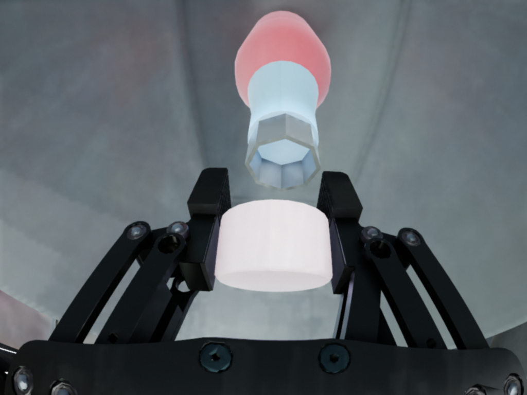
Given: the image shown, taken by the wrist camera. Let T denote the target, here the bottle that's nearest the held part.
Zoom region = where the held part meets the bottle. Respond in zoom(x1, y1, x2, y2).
zoom(160, 90, 410, 340)
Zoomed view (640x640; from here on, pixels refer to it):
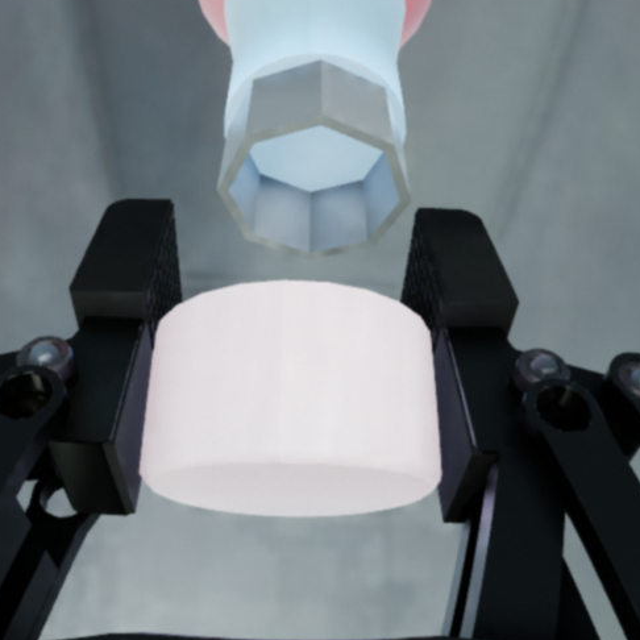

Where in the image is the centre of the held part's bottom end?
(292, 350)

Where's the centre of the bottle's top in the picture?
(315, 194)

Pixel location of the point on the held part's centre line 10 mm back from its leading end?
(291, 438)

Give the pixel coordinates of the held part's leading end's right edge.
(428, 350)

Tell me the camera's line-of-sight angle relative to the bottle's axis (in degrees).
42

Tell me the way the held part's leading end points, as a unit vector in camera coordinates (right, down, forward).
[0.03, -0.86, 0.52]

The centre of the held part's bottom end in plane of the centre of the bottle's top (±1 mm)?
No

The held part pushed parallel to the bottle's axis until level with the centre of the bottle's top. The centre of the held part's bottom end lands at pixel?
(298, 216)

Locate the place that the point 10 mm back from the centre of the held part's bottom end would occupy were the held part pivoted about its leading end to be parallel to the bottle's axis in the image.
(289, 433)

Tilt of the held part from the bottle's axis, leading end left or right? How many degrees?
1° left

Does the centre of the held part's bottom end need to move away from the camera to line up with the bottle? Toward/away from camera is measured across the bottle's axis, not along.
No

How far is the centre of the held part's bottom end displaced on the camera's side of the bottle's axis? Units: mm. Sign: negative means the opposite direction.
-3.9

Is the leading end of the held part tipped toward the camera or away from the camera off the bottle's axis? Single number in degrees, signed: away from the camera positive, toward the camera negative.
-9

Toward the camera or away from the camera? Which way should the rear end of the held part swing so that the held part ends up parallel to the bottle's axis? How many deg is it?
9° toward

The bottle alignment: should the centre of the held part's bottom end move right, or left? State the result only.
Right

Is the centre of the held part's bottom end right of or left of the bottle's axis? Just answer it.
Left
